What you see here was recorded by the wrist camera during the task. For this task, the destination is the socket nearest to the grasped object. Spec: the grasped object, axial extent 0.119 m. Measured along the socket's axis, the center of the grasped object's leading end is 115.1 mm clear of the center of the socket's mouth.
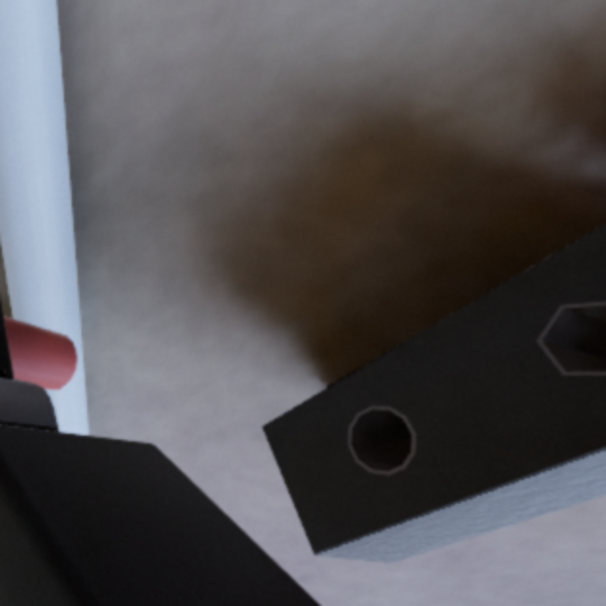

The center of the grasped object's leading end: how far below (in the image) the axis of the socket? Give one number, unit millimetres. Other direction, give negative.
-4.3
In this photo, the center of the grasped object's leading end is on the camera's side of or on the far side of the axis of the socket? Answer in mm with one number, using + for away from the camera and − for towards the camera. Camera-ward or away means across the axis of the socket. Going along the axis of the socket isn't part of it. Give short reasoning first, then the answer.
Leading end at [67, 365], socket at [380, 439]
Gap along the axis ≈ 115.1 mm
Pushed straight in, it lands at [446, 435]
Its miss has a component of 65.0 px towards the camera
Scale that way ≈ 3.85 px/mm
Offset = 65.0 / 3.85 = 16.9 mm
Final answer: -16.9
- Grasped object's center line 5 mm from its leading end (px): [46, 360]
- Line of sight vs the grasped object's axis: 60°
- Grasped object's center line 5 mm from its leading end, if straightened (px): [46, 361]
